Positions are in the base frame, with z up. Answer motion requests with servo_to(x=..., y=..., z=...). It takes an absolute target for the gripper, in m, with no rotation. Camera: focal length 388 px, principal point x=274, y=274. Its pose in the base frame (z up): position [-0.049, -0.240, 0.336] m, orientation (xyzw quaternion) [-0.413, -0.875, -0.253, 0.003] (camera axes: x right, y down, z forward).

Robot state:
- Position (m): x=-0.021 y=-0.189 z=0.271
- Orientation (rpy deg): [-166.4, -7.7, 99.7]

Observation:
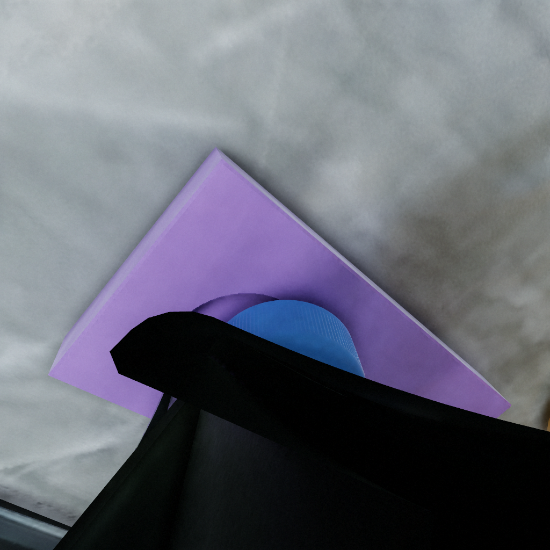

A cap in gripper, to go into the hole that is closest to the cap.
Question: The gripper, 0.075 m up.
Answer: servo_to(x=-0.021, y=-0.189, z=0.346)
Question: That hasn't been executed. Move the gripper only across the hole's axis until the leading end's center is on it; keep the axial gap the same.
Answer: servo_to(x=-0.014, y=-0.195, z=0.271)
